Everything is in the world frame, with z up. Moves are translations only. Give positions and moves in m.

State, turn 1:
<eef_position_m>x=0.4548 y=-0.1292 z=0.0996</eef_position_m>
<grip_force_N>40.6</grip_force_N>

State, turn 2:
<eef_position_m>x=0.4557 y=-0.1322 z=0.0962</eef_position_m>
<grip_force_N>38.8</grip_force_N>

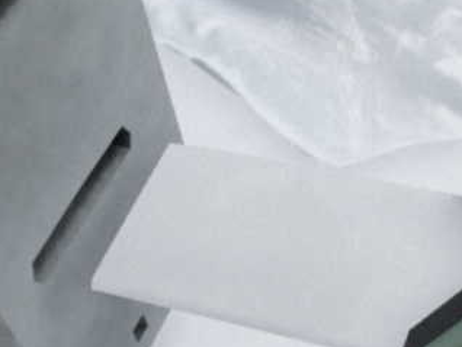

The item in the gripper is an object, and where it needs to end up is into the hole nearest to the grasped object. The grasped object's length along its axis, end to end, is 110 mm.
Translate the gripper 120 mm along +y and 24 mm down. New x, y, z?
x=0.4557 y=-0.0122 z=0.0722
